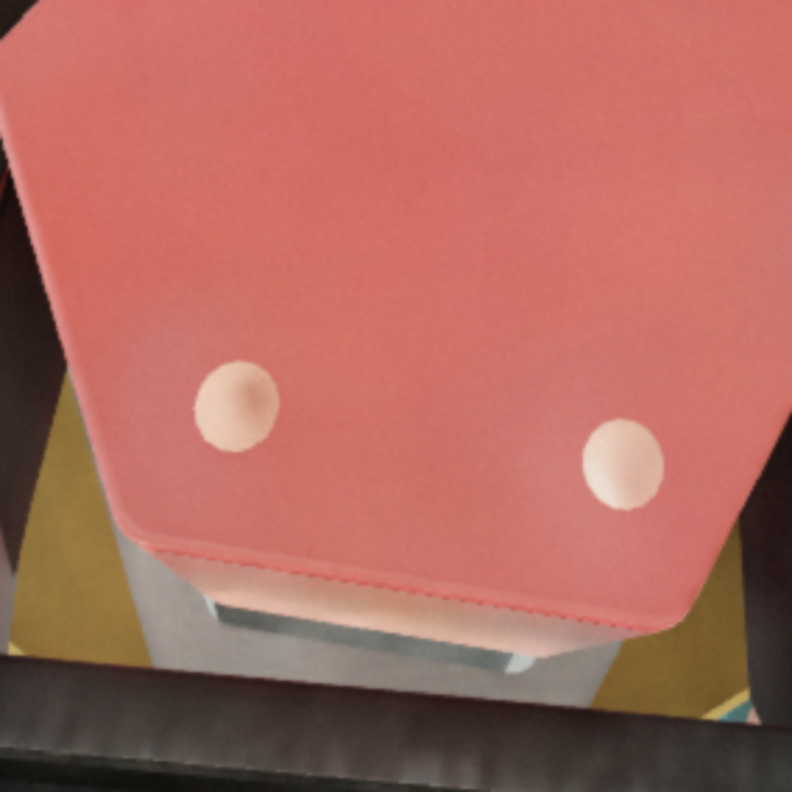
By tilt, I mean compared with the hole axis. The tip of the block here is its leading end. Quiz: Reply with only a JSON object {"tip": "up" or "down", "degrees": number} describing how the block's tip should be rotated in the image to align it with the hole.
{"tip": "down", "degrees": 3}

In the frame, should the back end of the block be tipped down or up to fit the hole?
up
